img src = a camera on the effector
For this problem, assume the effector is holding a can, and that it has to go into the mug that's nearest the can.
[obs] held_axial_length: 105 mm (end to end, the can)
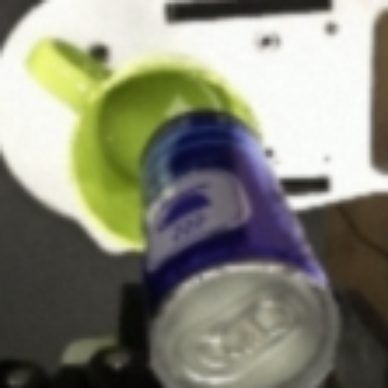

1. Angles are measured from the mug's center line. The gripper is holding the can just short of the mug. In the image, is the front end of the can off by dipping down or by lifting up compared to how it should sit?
up
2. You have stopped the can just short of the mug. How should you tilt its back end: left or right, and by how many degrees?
Left, 3.1°
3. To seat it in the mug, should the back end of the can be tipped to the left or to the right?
left
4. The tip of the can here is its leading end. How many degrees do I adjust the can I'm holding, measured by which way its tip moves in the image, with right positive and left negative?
3.1°
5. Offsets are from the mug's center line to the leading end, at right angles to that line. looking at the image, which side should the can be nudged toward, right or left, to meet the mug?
left
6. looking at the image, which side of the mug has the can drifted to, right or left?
right
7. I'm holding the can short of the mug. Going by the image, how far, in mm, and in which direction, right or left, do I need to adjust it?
15 mm, left
